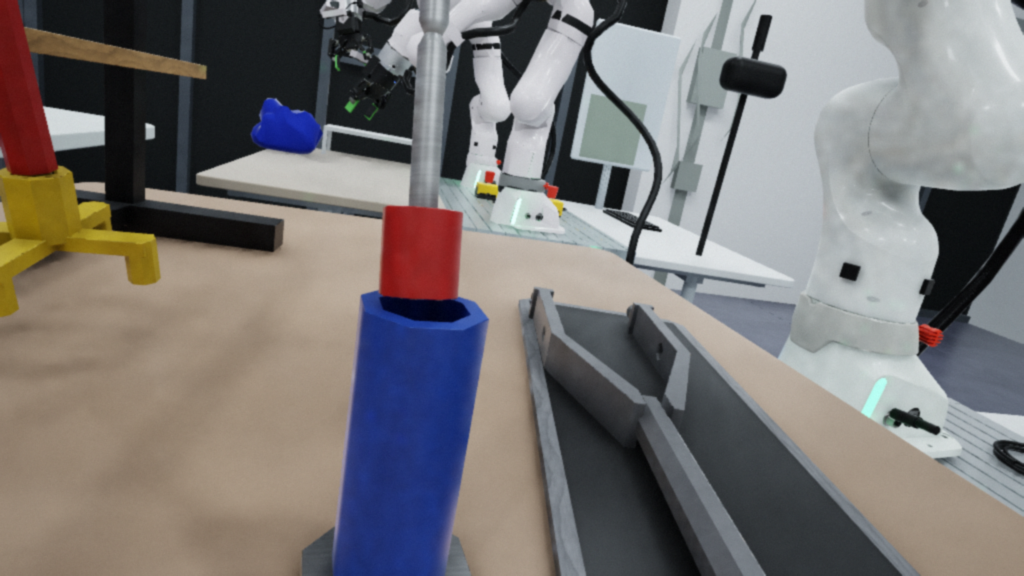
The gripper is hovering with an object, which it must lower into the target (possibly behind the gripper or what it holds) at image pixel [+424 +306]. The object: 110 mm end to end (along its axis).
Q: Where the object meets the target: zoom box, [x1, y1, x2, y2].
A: [290, 30, 620, 360]
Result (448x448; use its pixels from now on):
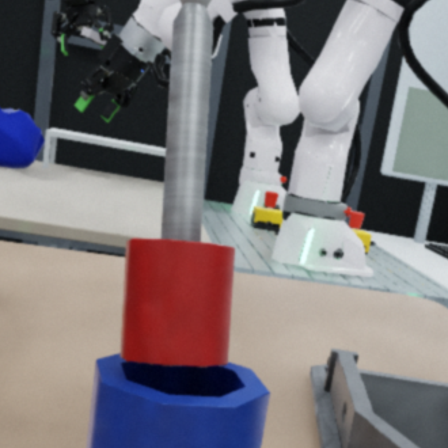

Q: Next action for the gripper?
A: Swing the object's back end 5 deg right and 12 deg to the near side, pivoting on its bottom. Move the object 2.0 mm right and 1.6 mm to the far side. Then slide it straight in.
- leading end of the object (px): (173, 361)
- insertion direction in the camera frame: [-0.17, 0.95, 0.26]
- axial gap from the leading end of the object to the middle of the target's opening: 2.8 mm
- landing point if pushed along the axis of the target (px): (171, 376)
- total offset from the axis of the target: 2.6 mm
